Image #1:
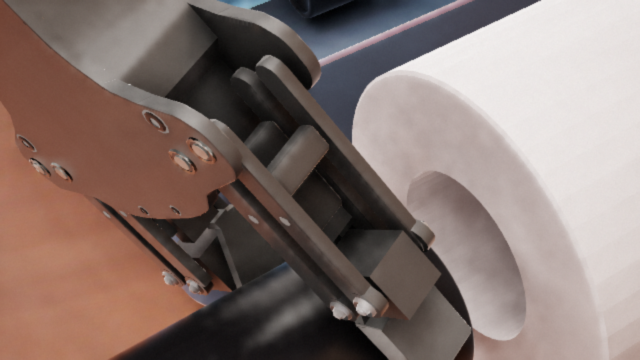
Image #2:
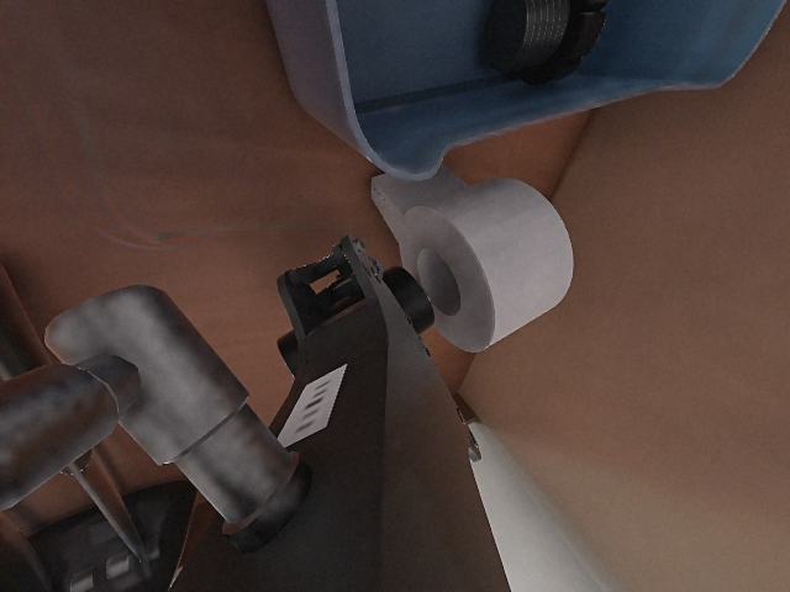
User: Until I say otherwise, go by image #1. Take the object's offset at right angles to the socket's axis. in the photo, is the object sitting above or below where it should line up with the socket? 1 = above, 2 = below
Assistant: 2
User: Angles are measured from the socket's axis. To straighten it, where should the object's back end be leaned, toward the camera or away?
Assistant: It should be leaned away from the camera.
